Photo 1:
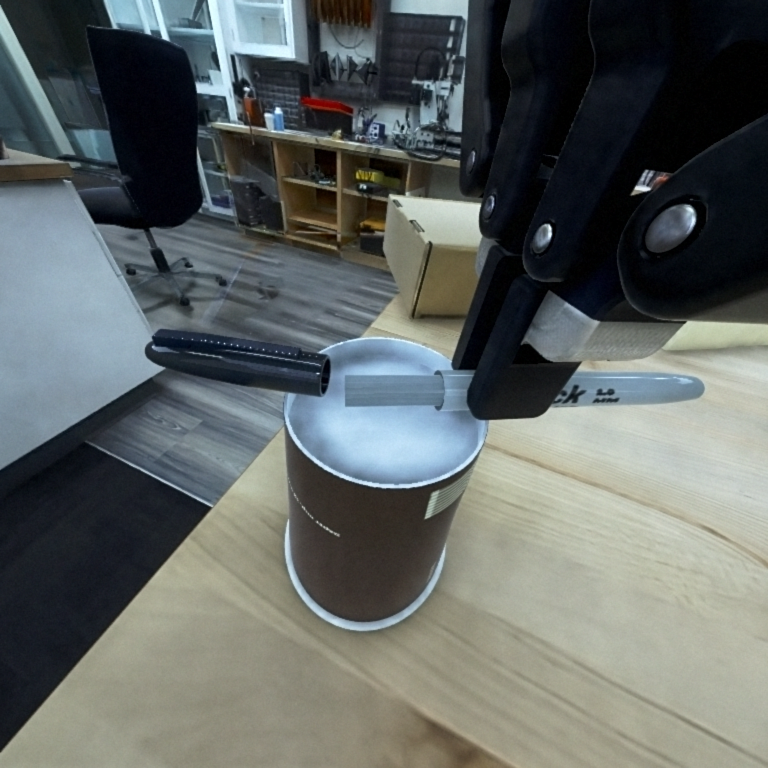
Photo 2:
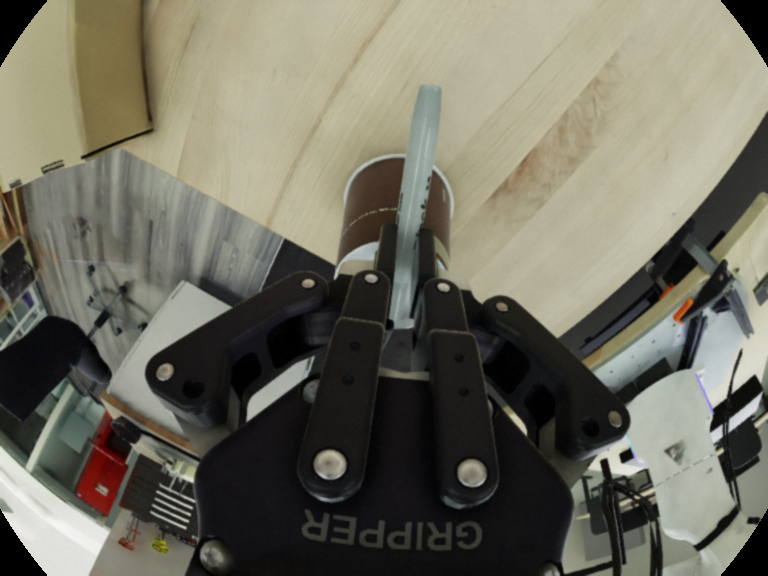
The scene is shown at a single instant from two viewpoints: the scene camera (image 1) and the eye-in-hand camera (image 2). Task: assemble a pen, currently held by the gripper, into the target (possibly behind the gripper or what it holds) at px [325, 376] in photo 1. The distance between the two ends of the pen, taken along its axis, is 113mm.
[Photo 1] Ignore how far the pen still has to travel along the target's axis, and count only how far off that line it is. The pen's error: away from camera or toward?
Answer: Toward the camera.
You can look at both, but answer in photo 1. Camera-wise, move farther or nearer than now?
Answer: Farther
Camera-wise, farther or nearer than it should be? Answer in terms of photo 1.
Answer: Nearer
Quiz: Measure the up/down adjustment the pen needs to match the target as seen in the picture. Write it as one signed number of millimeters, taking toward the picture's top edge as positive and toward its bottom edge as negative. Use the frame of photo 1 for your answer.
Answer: +3.4 mm
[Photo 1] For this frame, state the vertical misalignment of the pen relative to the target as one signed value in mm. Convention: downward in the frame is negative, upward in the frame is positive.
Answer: -3.4 mm
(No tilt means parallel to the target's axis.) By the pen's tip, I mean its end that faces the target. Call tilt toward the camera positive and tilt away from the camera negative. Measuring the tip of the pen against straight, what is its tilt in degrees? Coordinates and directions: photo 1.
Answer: +8°
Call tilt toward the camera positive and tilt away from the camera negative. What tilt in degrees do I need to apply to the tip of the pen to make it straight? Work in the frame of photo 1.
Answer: -8°
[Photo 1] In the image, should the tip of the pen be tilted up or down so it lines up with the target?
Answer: up
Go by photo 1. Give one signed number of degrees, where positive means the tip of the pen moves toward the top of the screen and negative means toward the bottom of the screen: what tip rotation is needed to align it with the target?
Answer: 9
